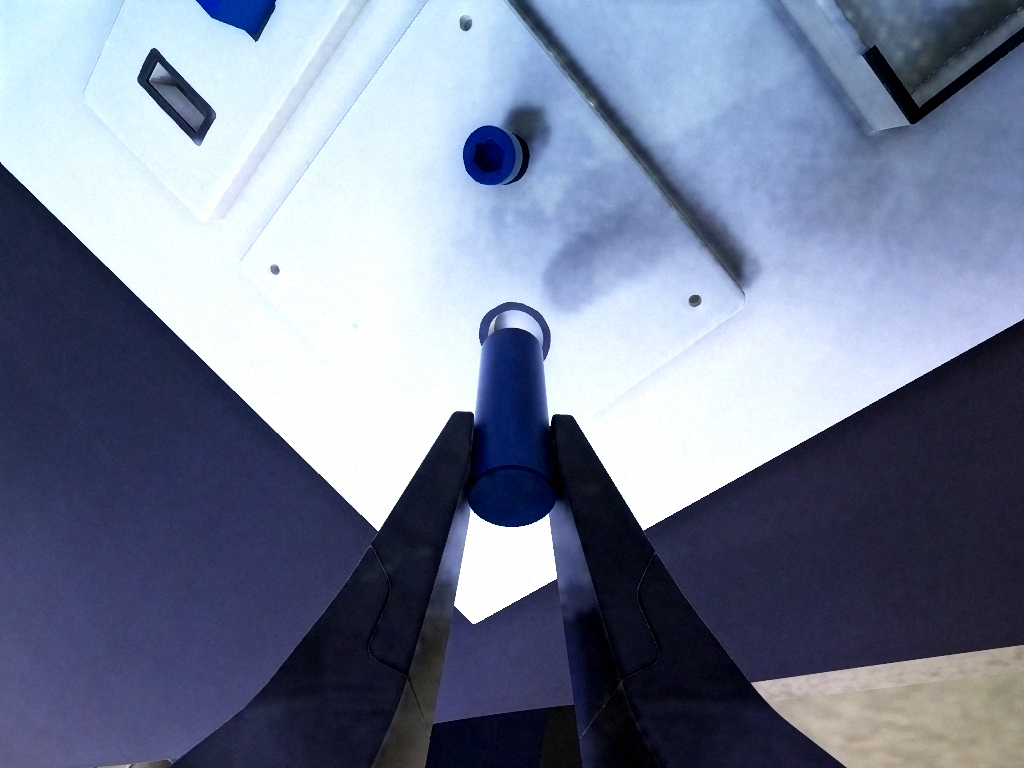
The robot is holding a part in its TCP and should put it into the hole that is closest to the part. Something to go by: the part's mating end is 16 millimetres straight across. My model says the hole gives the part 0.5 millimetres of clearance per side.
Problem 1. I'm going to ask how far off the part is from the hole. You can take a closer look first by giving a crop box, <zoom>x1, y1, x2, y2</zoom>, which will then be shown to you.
<zoom>340, 210, 630, 500</zoom>
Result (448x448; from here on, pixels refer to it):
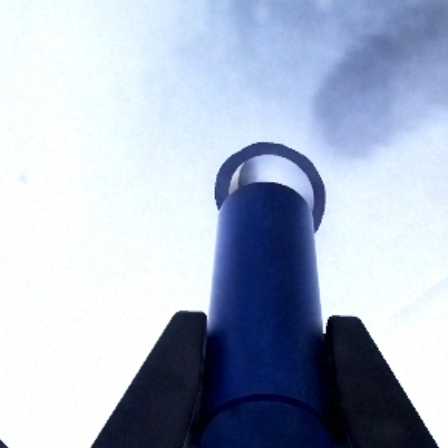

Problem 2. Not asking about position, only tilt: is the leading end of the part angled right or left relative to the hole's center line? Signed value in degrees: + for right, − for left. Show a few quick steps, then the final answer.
Leading end at [265, 222]
30 mm back along its center line: [263, 338]
If it were straight, that would be at [214, 294]
The difference has a component of 46.2 px right
At about 7.25 px/mm, that's 46.2 / 7.25 = 6.4 mm
Its back end leans asin(6.4 / 30) = 12° that way, so its leading end points left
Answer: -12

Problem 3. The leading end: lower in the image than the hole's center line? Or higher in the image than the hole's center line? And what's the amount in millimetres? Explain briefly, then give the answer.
Leading end at [265, 222], hole at [270, 198]
Gap along the axis ≈ 20.9 mm
Pushed straight in, it lands at [289, 187]
Its miss has a component of 12.3 px toward the top of the picture
Scale that way ≈ 4.99 px/mm
Offset = 12.3 / 4.99 = 2.5 mm
Answer: Higher, 2.5 mm

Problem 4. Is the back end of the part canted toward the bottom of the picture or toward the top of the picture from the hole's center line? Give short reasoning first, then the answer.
Leading end at [265, 222]
30 mm back along its center line: [263, 338]
If it were straight, that would be at [214, 294]
The difference has a component of 43.1 px toward the bottom of the picture
At about 6.7 px/mm, that's 43.1 / 6.7 = 6.4 mm
Its back end leans asin(6.4 / 30) = 12° that way, so its leading end points toward the top of the picture
Answer: Down

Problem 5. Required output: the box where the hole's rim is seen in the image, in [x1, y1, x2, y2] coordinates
[227, 154, 314, 239]

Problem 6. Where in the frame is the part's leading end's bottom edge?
[265, 261]

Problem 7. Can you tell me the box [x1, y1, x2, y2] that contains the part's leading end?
[217, 180, 312, 261]

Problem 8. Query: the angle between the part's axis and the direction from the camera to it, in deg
32 degrees

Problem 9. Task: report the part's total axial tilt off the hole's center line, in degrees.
18 degrees
